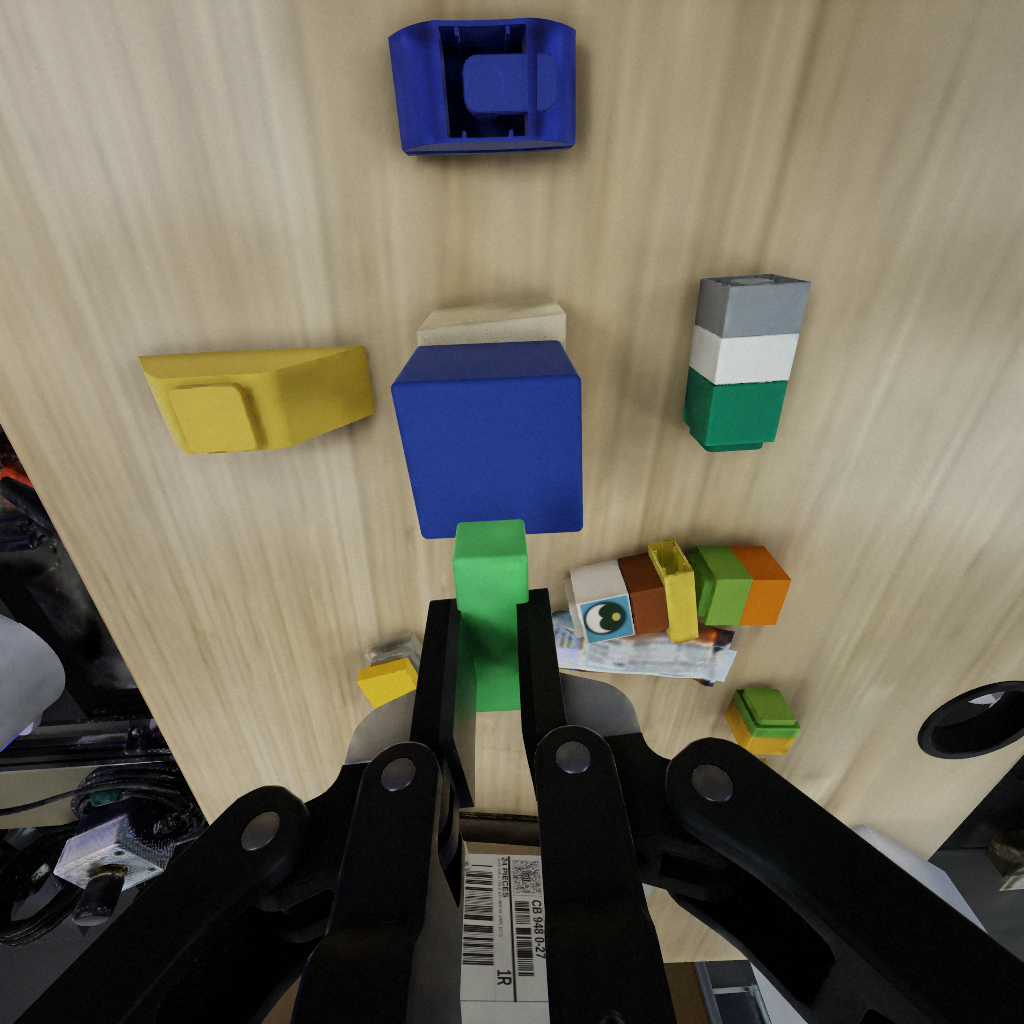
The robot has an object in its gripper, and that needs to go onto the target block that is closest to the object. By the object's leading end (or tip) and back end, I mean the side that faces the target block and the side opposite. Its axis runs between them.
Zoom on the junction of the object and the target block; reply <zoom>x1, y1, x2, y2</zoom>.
<zoom>210, 200, 710, 700</zoom>
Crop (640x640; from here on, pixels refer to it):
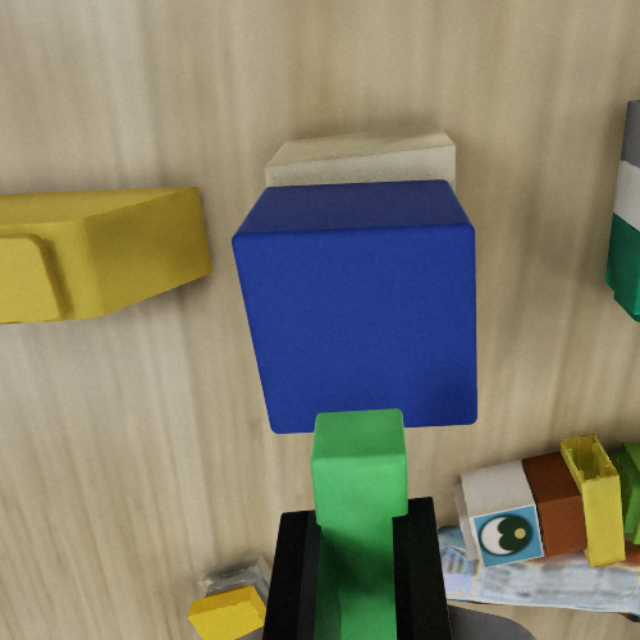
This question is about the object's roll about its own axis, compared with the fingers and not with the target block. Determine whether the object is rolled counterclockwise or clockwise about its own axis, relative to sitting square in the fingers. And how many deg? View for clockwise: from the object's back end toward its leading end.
5 degrees clockwise
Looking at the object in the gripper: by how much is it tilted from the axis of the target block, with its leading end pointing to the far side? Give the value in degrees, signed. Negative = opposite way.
0
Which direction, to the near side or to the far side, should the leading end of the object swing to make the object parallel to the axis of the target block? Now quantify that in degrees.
0 degrees
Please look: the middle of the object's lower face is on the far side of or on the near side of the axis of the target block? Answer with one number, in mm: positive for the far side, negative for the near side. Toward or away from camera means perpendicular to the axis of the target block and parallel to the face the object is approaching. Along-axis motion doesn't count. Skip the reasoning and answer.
21.6
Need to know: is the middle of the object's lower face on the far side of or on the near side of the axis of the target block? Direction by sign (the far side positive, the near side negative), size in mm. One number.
21.6
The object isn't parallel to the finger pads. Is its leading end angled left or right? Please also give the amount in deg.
0 degrees
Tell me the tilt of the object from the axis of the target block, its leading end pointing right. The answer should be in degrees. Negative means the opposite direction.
0
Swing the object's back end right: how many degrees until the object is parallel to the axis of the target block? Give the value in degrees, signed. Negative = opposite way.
0
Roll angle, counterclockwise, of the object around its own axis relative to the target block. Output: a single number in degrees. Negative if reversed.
-3
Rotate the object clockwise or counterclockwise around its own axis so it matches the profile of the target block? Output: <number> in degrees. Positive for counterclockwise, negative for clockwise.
3
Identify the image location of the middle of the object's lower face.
(365, 512)
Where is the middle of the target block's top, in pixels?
(364, 341)
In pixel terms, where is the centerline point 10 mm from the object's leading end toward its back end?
(365, 548)
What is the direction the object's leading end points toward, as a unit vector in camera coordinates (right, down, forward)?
[-0.04, -0.51, 0.86]
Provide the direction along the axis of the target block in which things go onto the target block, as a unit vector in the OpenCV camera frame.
[-0.04, -0.51, 0.86]
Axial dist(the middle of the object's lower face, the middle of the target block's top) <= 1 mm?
no
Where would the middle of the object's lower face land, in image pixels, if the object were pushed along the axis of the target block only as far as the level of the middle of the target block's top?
(363, 420)
